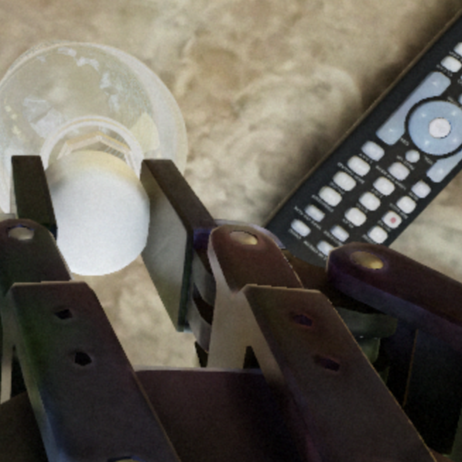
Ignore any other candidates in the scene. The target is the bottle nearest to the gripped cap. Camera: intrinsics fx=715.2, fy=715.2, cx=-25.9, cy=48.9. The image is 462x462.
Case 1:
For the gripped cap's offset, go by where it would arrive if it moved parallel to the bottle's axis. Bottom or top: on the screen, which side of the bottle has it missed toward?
bottom

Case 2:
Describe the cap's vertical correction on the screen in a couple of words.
Move it up

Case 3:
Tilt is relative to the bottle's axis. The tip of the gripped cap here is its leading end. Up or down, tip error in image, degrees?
Up 10°

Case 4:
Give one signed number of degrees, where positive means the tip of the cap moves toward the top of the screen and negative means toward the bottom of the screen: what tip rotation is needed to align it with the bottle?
-10

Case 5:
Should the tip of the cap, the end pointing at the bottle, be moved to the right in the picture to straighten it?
Yes

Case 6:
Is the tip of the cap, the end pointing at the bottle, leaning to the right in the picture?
No

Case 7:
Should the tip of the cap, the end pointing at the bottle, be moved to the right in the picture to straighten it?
Yes

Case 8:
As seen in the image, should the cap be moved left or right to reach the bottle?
Right

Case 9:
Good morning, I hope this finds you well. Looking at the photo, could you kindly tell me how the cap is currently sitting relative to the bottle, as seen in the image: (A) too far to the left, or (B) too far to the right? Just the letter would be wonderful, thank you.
A
